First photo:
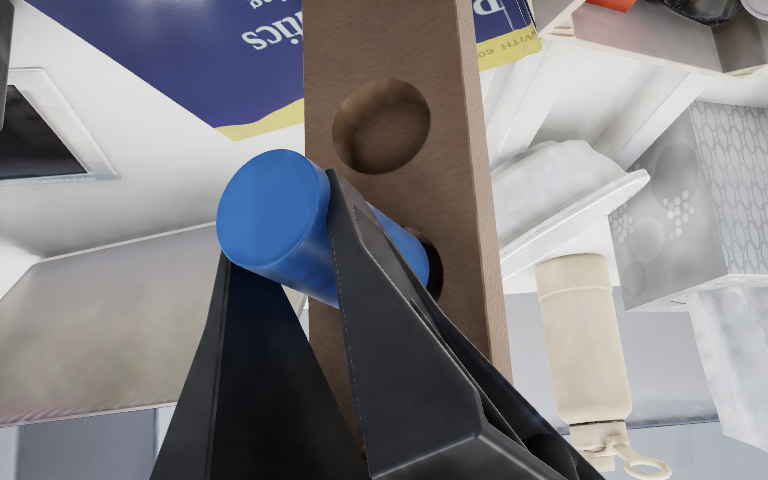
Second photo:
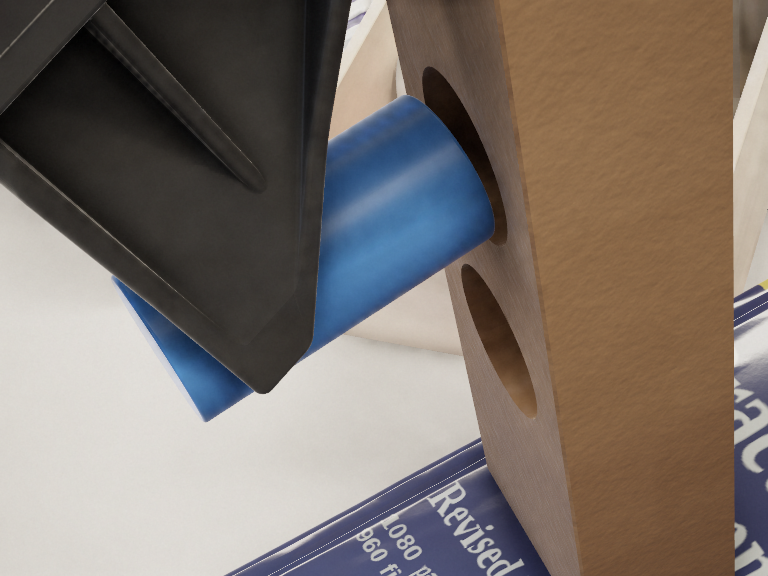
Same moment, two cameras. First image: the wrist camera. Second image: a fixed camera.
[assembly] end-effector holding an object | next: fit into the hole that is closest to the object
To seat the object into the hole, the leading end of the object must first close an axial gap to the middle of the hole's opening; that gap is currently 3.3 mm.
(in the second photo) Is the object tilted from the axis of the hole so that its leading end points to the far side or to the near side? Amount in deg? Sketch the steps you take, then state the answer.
If it were straight, the object would be seen about 78° from end-on
It's seen about 75° from end-on
Its tail end leans 78 - 75 = 3° to the near side, so its leading end points to the far side
Answer: far side, 3 deg
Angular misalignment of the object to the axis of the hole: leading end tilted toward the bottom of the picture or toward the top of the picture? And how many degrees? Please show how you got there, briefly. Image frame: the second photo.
Leading end at [447, 166]
50 mm back along its center line: [205, 319]
If it were straight, that would be at [183, 279]
The difference has a component of 46.0 px toward the bottom of the picture
At about 5.89 px/mm, that's 46.0 / 5.89 = 7.8 mm
Its tail end leans asin(7.8 / 50) = 9° that way, so its leading end points toward the top of the picture
Answer: up, 9 deg
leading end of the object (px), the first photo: [385, 275]
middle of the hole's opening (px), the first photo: [389, 278]
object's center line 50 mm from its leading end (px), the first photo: [289, 220]
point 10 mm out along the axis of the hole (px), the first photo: [378, 271]
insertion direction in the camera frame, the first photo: [0.32, 0.27, 0.91]
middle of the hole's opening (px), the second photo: [463, 157]
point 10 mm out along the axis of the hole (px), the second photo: [412, 179]
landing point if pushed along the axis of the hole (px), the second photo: [464, 158]
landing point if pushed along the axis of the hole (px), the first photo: [388, 278]
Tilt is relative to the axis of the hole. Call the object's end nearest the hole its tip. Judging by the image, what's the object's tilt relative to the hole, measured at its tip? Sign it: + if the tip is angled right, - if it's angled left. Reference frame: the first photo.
9°
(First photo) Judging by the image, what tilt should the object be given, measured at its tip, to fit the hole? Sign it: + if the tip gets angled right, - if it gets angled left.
-9°
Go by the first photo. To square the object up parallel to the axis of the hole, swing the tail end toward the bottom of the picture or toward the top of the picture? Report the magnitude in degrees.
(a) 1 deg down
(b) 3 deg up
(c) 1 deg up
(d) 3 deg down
d
